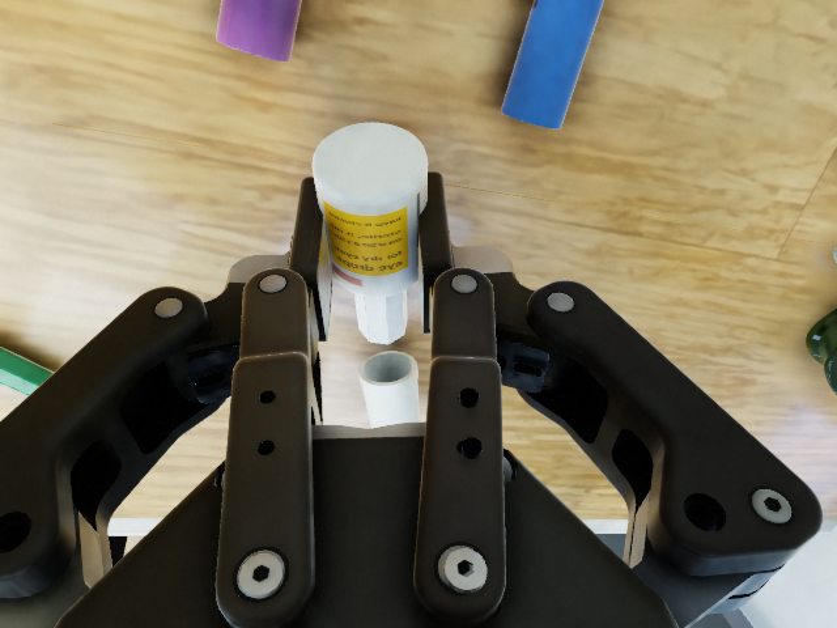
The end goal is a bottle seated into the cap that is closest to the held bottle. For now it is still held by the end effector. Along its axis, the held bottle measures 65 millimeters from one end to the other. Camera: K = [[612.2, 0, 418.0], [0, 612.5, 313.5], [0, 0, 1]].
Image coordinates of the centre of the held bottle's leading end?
[383, 324]

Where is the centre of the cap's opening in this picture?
[387, 367]

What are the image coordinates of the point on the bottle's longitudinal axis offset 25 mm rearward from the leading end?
[379, 272]

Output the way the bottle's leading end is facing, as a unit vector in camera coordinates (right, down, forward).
[0.00, 0.58, 0.82]

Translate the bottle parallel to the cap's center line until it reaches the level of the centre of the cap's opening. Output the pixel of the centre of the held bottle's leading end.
[390, 377]

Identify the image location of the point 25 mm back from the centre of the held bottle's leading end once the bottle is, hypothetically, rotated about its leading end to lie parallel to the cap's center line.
[373, 249]

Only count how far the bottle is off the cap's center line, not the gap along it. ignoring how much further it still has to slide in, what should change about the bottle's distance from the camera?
make it farther

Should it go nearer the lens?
No

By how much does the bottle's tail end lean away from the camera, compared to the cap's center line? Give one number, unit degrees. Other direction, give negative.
-24.1

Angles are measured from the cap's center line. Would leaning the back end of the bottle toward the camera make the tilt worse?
Yes

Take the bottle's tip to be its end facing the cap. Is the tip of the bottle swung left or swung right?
It's swung left.

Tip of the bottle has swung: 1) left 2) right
1

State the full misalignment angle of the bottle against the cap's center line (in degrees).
24.2
